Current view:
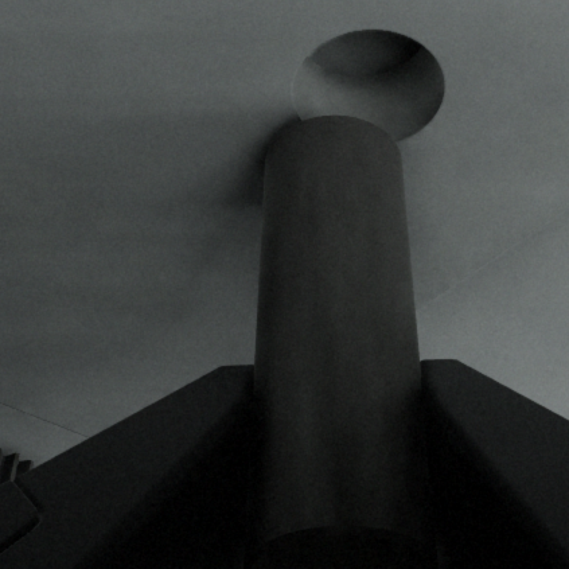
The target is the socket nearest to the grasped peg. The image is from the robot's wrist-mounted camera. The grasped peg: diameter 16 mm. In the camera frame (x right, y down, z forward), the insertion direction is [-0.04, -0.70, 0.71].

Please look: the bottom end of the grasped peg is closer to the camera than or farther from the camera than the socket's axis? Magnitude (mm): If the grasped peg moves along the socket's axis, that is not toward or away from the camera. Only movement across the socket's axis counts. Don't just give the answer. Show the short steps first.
Leading end at [333, 164], socket at [368, 93]
Gap along the axis ≈ 1.6 mm
Pushed straight in, it lands at [333, 155]
Its miss has a component of 59.6 px farther from the camera
Scale that way ≈ 6.58 px/mm
Offset = 59.6 / 6.58 = 9.1 mm
Answer: farther, 9.1 mm

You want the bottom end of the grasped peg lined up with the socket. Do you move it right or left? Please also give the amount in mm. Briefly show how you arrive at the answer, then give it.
Leading end at [333, 164], socket at [368, 93]
Gap along the axis ≈ 1.6 mm
Pushed straight in, it lands at [333, 155]
Its miss has a component of 39.2 px left
Scale that way ≈ 8.69 px/mm
Offset = 39.2 / 8.69 = 4.5 mm
Answer: right, 4.5 mm

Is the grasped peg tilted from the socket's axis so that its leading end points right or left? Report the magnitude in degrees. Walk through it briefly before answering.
Leading end at [333, 164]
30 mm back along its center line: [337, 379]
If it were straight, that would be at [343, 378]
The difference has a component of 5.6 px left
At about 10.44 px/mm, that's 5.6 / 10.44 = 0.5 mm
Its back end leans asin(0.5 / 30) = 1° that way, so its leading end points right
Answer: right, 1°

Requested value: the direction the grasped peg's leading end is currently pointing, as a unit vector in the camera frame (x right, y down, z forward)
[-0.02, -0.71, 0.71]

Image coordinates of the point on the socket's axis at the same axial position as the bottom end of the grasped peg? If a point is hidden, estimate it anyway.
[369, 102]
